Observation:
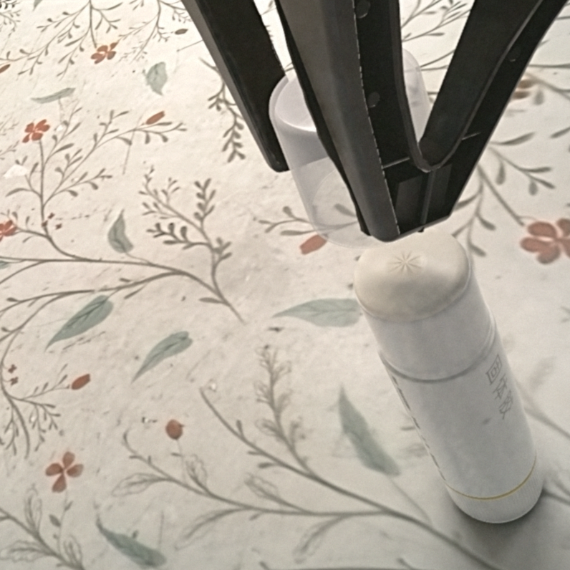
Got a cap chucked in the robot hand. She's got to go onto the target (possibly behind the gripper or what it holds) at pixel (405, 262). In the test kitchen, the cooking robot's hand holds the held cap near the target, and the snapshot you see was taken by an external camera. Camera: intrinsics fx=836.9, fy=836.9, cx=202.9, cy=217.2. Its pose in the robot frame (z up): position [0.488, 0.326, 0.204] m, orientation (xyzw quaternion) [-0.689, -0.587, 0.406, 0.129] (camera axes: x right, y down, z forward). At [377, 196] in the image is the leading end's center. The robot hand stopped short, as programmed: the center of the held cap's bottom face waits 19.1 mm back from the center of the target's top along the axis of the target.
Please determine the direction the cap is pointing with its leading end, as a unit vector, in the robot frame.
[0.05, -0.05, -1.00]
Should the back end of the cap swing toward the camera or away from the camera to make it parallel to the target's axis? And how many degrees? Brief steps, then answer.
If it were straight, the cap would be seen about 46° from end-on
It's seen about 49° from end-on
Its back end leans 49 - 46 = 3° away from the camera, so its leading end points toward the camera
=> 3° toward
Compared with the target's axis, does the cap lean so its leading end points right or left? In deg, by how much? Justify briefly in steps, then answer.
Leading end at [377, 196]
10 mm back along its center line: [364, 155]
If it were straight, that would be at [361, 157]
The difference has a component of 3.3 px right
At about 5.89 px/mm, that's 3.3 / 5.89 = 0.6 mm
Its back end leans asin(0.6 / 10) = 3° that way, so its leading end points left
=> 3° left
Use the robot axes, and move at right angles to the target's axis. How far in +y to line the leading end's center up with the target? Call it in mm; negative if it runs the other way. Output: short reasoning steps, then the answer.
Move right ≈ 0.1 mm, along [-0.14, 0.99, 0.00]
Move away from the camera ≈ -0.2 mm, along [-0.99, -0.14, 0.00]
y: 0.1 × 0.99 + -0.2 × -0.14 = 0.1 mm
=> 0.1
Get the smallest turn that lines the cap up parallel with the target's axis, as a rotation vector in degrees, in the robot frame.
[3, 3, 0]
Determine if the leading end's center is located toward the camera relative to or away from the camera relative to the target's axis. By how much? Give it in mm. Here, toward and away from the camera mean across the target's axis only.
0.2 mm away
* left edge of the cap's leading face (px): [309, 220]
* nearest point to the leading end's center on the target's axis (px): [378, 197]
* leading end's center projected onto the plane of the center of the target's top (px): [404, 262]
